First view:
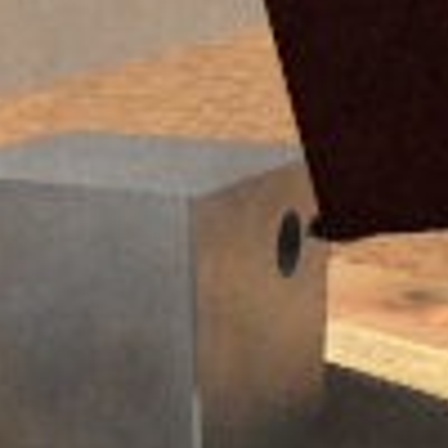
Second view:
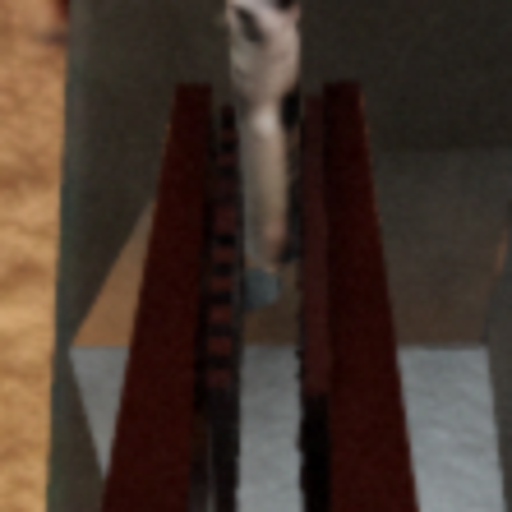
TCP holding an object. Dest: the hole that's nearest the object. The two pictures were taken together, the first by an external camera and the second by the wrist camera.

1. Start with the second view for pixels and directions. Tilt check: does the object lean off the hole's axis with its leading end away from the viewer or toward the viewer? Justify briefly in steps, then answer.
If it were straight, the object would be seen about 58° from end-on
It's seen about 34° from end-on
Its back end leans 58 - 34 = 24° toward the viewer, so its leading end points away from the viewer
Answer: Away
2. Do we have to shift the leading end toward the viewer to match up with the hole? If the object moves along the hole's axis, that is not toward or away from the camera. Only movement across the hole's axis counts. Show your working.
The second view: leading end at [274, 271], hole at [243, 290]
The first view: leading end at [307, 231], hole at [289, 245]
Let g be the gap along the axis, d the offset away from the second view's camera, and s the offset to the right in the second view
s ≈ 4.2 mm
In the second view it looks 1.4 mm out along the axis: 0.85 g + 0.53 d - 0.01 s = 1.4
In the first view it looks -2.1 mm across the axis (down is positive): 0.84 d + 0.54 s = -2.1
Solving: g = 4.9 mm, d = -5.2 mm
Answer: No
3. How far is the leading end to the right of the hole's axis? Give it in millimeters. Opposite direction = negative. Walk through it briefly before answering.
Leading end at [274, 271], hole at [243, 290]
Gap along the axis ≈ 4.9 mm
Pushed straight in, it lands at [281, 305]
Its miss has a component of 33.6 px to the right
Scale that way ≈ 8.03 px/mm
Offset = 33.6 / 8.03 = 4.2 mm
Answer: 4.2
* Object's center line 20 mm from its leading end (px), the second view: [270, 172]
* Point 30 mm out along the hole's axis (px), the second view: [199, 75]
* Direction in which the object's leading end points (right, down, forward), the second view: [0.01, 0.54, 0.84]
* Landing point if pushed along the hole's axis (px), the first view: [275, 228]
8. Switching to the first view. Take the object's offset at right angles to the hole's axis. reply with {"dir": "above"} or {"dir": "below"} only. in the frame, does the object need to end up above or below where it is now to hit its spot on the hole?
{"dir": "below"}
